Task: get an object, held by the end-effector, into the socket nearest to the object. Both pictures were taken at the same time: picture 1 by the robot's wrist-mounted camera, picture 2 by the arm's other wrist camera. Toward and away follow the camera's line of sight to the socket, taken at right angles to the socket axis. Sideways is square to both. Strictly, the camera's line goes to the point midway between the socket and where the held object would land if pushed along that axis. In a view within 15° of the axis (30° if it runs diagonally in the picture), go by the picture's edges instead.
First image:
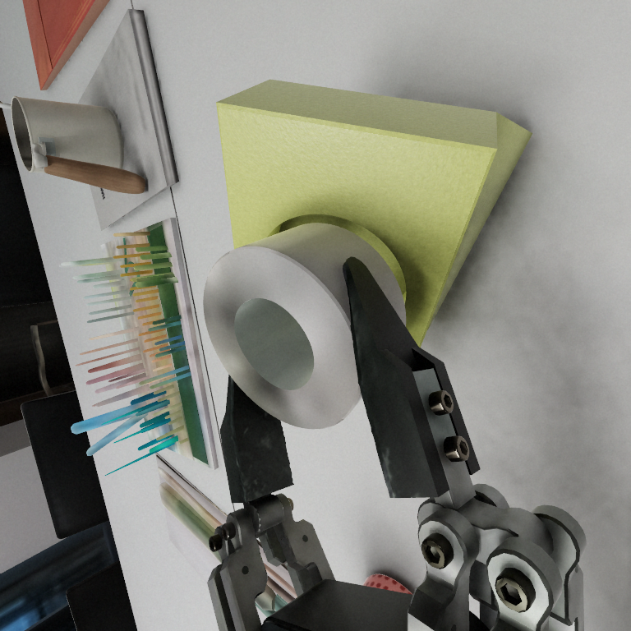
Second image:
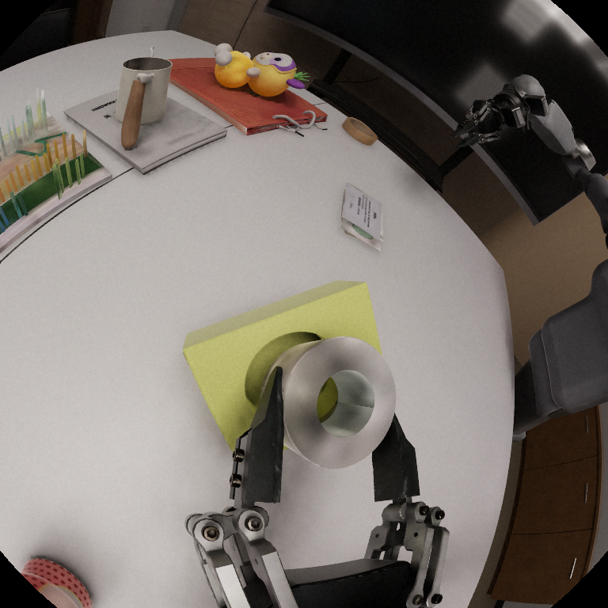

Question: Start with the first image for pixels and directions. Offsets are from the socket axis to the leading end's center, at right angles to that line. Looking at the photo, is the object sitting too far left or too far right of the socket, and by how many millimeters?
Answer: Too far right, 3.3 mm

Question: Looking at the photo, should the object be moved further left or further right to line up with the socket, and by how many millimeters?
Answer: Further left, 3.3 mm

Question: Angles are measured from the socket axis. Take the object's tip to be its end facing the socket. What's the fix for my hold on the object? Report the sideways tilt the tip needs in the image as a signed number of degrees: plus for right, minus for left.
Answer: -17.6°

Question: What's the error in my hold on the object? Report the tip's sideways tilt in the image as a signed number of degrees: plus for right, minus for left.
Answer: 17.6°

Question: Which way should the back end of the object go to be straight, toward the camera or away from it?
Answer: Away from the camera, by 6.4°.

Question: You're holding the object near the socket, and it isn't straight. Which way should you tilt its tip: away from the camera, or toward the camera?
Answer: toward

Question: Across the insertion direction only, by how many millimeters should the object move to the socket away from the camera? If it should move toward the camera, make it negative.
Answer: +4.2 mm
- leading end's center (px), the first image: [326, 306]
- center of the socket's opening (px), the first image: [328, 286]
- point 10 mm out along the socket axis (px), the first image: [320, 300]
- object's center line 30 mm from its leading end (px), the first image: [276, 342]
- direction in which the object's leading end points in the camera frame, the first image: [0.56, -0.40, 0.73]
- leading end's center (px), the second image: [314, 397]
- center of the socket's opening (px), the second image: [297, 383]
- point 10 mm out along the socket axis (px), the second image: [303, 389]
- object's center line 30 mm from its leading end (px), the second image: [344, 403]
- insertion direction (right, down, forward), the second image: [-0.36, -0.10, 0.93]
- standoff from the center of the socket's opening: 15.4 mm
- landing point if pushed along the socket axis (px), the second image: [304, 387]
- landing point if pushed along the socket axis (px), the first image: [338, 282]

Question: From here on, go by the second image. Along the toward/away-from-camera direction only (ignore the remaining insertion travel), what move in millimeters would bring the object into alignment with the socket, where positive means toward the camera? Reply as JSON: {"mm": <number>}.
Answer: {"mm": 5.2}
